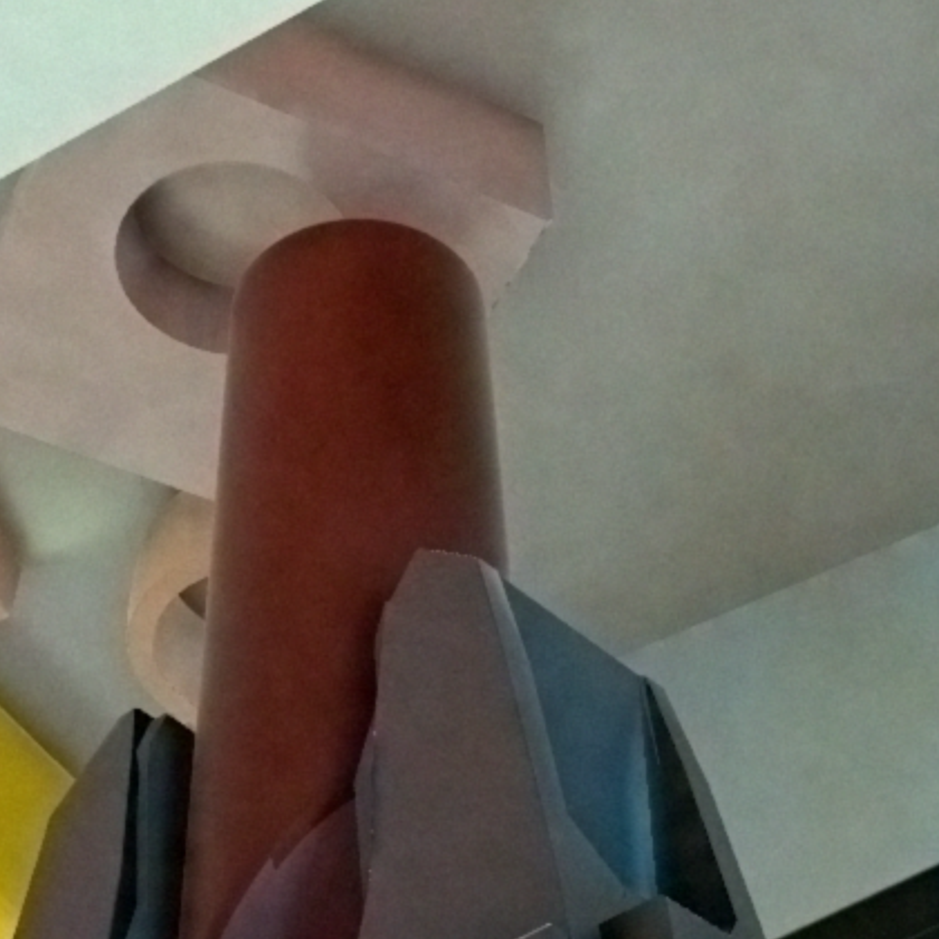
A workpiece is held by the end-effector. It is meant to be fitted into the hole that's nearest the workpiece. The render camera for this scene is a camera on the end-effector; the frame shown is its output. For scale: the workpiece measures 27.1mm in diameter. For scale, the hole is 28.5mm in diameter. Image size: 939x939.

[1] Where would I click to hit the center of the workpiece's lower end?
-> (358, 313)
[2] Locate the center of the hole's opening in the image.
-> (235, 261)
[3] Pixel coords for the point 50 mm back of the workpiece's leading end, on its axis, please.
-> (360, 725)
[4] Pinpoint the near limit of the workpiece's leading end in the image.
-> (370, 215)
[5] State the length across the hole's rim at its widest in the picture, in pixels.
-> 242 px
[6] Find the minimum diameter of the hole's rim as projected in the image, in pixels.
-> 193 px
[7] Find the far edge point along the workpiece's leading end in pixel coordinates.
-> (347, 404)
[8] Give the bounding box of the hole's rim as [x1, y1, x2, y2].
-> [115, 161, 355, 354]
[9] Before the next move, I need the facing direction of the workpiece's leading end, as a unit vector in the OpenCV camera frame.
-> [-0.03, -0.56, 0.83]
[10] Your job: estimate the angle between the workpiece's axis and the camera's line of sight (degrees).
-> 42.6°
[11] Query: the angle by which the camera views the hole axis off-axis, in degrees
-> 37.5°
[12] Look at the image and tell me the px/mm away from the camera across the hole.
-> 6.8
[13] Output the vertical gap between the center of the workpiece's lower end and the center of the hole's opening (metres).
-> 0.019 m
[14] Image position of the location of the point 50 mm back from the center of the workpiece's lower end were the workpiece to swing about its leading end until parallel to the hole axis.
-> (342, 699)
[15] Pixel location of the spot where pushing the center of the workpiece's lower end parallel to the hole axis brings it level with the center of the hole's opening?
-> (362, 211)
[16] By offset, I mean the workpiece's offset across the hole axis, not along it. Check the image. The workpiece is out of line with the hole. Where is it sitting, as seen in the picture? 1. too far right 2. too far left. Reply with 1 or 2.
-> 1
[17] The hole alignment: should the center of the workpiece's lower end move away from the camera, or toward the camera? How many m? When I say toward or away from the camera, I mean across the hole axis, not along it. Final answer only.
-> Away, 0.009 m
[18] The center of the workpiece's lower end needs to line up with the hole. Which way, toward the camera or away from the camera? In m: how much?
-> Away, 0.009 m
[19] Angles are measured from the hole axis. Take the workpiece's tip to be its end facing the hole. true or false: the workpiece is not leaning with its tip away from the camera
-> true
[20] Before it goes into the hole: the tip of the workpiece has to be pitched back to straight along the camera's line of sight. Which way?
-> Away from the lens
